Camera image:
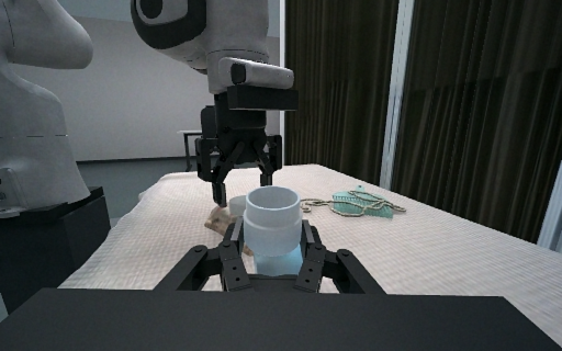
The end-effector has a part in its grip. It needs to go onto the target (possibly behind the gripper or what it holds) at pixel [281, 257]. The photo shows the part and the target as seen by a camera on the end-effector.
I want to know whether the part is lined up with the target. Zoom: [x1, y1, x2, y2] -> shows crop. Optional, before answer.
[200, 160, 360, 320]
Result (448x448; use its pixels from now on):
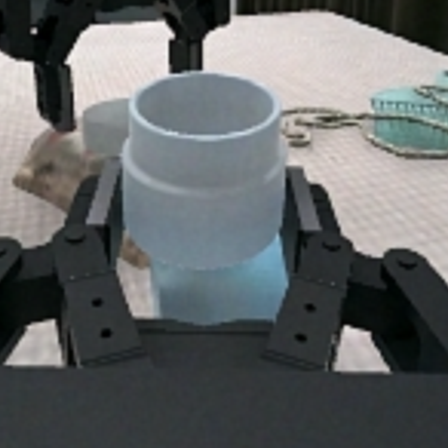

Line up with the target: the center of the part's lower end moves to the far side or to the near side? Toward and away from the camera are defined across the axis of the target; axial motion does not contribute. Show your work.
Lower end at (203, 216), target at (228, 272)
Gap along the axis ≈ 28.4 mm
Pushed straight on, it lands at (204, 295)
Its miss has a component of 22.1 px to the near side
Scale that way ≈ 1.77 px/mm
Offset = 22.1 / 1.77 = 12.5 mm
So: far side

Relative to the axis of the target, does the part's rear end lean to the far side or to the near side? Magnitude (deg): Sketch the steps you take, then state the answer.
If it were straight, the part would be seen about 61° from end-on
It's seen about 54° from end-on
Its rear end leans 61 - 54 = 7° to the near side, so its lower end points to the far side
So: near side, 7°

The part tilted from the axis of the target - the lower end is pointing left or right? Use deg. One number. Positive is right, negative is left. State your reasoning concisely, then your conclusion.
Lower end at (203, 216)
30 mm back along its center line: (204, 133)
If it were straight, that would be at (201, 128)
The difference has a component of 3.1 px right
At about 3.28 px/mm, that's 3.1 / 3.28 = 0.9 mm
Its rear end leans asin(0.9 / 30) = 2° that way, so its lower end points left
So: -2
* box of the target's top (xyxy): [150, 229, 321, 328]
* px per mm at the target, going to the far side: 1.7
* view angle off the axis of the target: 57°
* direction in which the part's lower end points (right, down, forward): [-0.03, 0.93, 0.36]
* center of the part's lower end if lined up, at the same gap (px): (228, 198)
